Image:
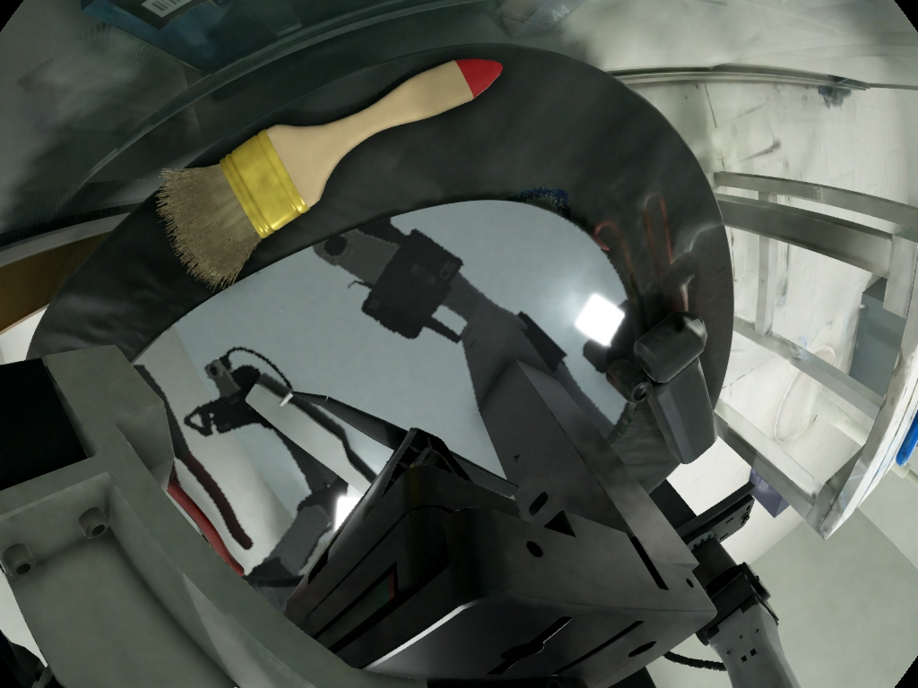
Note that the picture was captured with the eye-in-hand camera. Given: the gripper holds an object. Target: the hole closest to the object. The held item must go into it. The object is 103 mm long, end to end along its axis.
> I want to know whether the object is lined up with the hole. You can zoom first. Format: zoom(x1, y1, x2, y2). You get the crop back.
zoom(450, 440, 580, 570)
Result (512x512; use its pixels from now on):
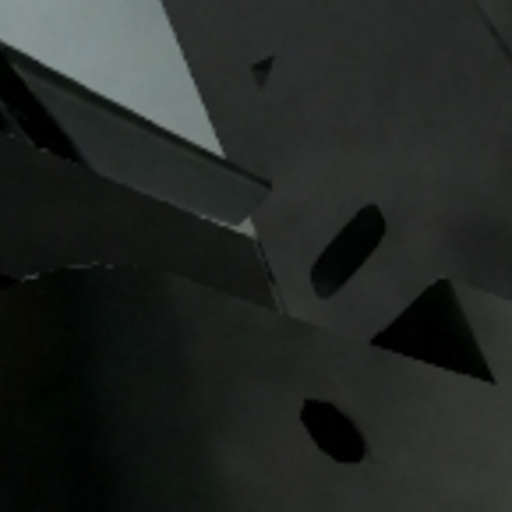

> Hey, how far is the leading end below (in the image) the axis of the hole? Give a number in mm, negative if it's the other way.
-2.4

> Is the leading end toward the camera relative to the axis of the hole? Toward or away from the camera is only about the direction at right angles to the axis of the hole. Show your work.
Leading end at [251, 204], hole at [347, 252]
Gap along the axis ≈ 12.6 mm
Pushed straight in, it lands at [335, 227]
Its miss has a component of 18.1 px away from the camera
Scale that way ≈ 5.5 px/mm
Offset = 18.1 / 5.5 = 3.3 mm
Answer: no

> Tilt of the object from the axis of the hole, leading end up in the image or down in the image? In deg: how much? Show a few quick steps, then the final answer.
Leading end at [251, 204]
20 mm back along its center line: [111, 146]
If it were straight, that would be at [103, 161]
The difference has a component of 17.5 px up in the image
At about 9.39 px/mm, that's 17.5 / 9.39 = 1.9 mm
Its back end leans asin(1.9 / 20) = 5° that way, so its leading end points down in the image
Answer: down, 5°

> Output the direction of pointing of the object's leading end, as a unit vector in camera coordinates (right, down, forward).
[0.80, 0.50, 0.33]

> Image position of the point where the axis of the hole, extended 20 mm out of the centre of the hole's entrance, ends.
[209, 215]

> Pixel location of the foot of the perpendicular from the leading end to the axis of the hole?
[262, 230]
